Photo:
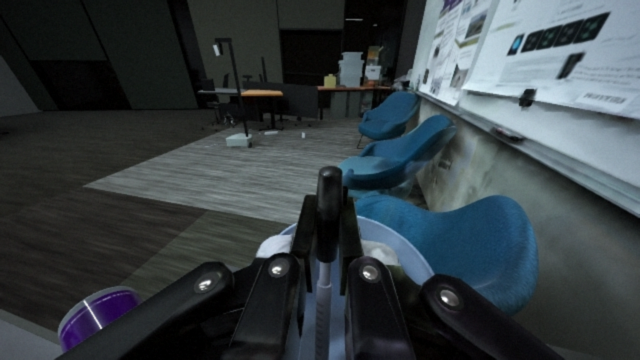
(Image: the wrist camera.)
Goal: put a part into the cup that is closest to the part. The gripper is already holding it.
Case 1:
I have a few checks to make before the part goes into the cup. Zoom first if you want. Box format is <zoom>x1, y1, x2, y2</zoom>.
<zoom>190, 20, 530, 360</zoom>
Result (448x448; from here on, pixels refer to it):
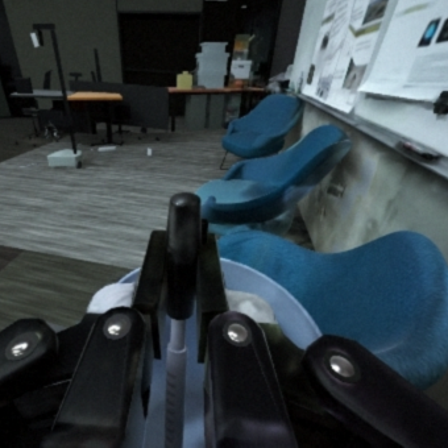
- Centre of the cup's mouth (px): [202, 331]
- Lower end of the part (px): [179, 307]
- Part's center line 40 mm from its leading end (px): [183, 224]
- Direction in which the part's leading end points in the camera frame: [-0.02, 0.87, 0.49]
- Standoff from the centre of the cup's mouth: 2.5 mm
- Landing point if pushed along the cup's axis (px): [179, 311]
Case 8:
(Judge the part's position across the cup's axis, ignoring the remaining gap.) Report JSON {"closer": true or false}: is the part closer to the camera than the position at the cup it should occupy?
{"closer": false}
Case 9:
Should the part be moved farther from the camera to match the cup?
No
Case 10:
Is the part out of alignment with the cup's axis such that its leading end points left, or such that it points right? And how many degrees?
Left, 1 degree
